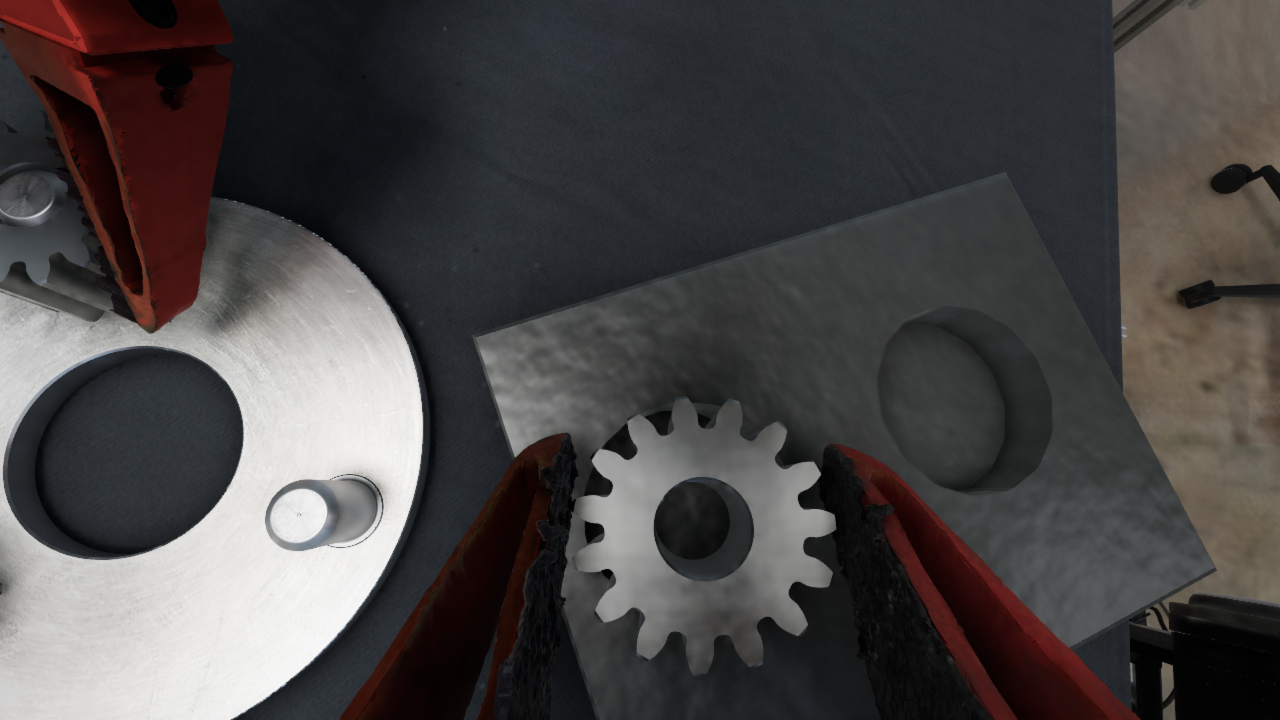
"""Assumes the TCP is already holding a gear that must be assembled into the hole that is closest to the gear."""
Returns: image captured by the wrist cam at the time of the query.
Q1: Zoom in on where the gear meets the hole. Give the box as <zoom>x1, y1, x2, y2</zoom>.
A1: <zoom>500, 320, 900, 720</zoom>
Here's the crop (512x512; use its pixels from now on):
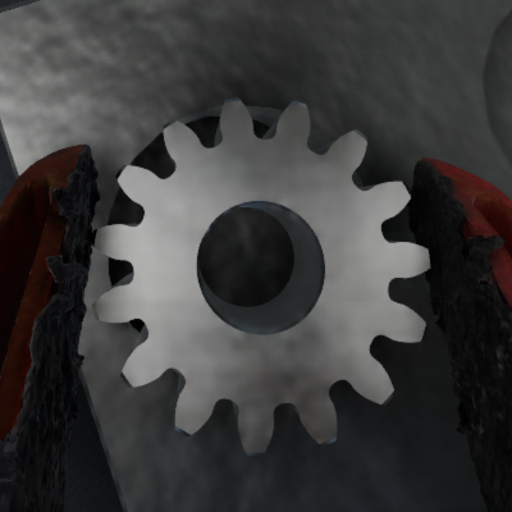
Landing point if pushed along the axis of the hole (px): (235, 253)
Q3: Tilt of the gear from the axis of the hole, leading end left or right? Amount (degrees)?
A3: Right, 9.2°
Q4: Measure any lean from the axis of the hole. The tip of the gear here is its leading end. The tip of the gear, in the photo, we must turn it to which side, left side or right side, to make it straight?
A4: left
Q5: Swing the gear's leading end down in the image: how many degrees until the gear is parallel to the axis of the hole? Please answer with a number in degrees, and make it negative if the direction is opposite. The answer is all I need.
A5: -0.3
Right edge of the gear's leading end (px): (380, 256)
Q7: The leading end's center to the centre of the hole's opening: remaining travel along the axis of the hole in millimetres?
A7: Hard to tell when looking along the axis: roughly 1 to 14 mm. A look from the side would settle it.
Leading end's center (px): (245, 256)
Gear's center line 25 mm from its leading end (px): (260, 266)
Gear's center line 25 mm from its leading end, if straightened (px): (292, 267)
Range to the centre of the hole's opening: 12.3 cm
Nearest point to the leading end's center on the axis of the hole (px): (256, 242)
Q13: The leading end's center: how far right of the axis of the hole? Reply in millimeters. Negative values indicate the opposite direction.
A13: -1.8
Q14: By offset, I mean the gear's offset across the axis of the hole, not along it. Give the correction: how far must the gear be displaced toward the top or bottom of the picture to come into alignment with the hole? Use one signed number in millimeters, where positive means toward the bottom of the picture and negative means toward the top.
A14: -2.0 mm
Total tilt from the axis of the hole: 9.2°
